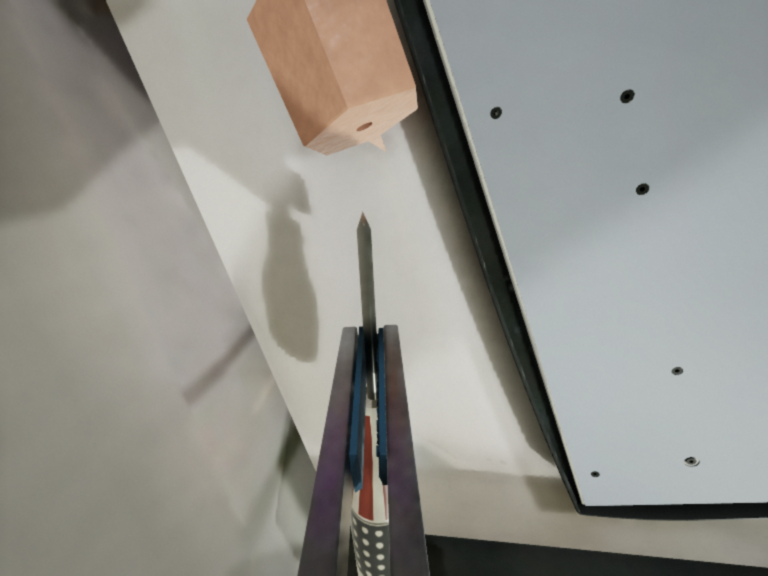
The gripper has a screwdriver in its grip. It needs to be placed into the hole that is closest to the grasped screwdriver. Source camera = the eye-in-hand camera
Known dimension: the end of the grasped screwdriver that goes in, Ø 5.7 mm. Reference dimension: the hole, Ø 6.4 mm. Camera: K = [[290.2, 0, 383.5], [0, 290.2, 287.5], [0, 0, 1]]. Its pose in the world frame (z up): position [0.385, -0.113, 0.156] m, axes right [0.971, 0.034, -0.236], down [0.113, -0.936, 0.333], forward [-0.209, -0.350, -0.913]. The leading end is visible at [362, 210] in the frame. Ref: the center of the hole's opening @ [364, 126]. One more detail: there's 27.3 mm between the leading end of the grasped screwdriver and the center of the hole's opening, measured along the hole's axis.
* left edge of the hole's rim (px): [356, 130]
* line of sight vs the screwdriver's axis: 88°
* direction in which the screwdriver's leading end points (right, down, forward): [-0.04, -0.97, -0.23]
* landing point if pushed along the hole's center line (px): [331, 138]
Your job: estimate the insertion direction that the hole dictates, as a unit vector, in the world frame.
[-0.43, 0.90, 0.00]
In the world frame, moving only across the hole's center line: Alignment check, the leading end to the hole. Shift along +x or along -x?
+x
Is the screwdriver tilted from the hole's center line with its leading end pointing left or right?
right
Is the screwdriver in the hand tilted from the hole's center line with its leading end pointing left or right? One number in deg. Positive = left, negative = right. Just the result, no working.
-21
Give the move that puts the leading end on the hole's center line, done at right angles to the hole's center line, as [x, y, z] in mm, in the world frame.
[9.8, 4.7, -7.6]
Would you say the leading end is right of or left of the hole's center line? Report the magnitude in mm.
left, 12.4 mm
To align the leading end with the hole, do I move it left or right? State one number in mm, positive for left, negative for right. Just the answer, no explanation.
-12.4
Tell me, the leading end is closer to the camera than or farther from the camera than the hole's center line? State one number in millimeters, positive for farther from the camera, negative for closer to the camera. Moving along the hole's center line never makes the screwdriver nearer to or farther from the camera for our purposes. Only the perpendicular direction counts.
-4.5
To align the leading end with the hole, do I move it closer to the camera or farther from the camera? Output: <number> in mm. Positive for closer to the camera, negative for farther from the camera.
-4.5
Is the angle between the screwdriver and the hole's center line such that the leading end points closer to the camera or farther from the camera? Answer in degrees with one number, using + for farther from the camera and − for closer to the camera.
1
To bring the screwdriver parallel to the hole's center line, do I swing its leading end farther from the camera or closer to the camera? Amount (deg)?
closer, 1°
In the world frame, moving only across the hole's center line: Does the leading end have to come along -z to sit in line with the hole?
yes
